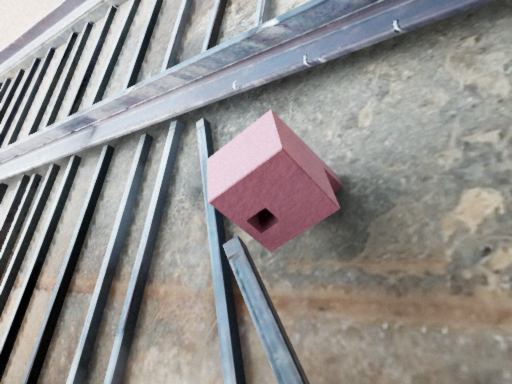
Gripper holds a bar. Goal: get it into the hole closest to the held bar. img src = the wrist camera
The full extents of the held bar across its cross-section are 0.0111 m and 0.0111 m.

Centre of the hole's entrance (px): (263, 220)
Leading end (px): (234, 244)
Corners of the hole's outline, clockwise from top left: (245, 220), (265, 207), (280, 220), (261, 233)
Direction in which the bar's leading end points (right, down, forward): [-0.33, -0.57, 0.75]
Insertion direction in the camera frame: [-0.11, -0.62, 0.78]
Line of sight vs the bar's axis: 47°
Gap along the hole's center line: 4.1 mm
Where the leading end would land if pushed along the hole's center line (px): (233, 239)
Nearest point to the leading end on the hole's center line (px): (264, 225)
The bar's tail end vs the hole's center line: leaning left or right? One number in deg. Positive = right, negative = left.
+13
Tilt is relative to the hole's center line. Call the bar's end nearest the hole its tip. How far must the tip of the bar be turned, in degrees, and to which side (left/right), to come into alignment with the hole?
13 degrees, right
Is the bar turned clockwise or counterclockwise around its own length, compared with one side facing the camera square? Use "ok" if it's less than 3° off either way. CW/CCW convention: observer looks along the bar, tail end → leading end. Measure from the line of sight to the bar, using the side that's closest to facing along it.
Counterclockwise
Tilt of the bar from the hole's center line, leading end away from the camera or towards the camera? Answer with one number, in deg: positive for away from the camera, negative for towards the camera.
0
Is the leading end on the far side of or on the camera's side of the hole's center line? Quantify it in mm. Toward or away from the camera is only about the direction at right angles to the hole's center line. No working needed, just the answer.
12.4 mm to the far side
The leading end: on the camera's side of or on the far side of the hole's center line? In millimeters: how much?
12.4 mm to the far side
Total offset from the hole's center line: 22.8 mm
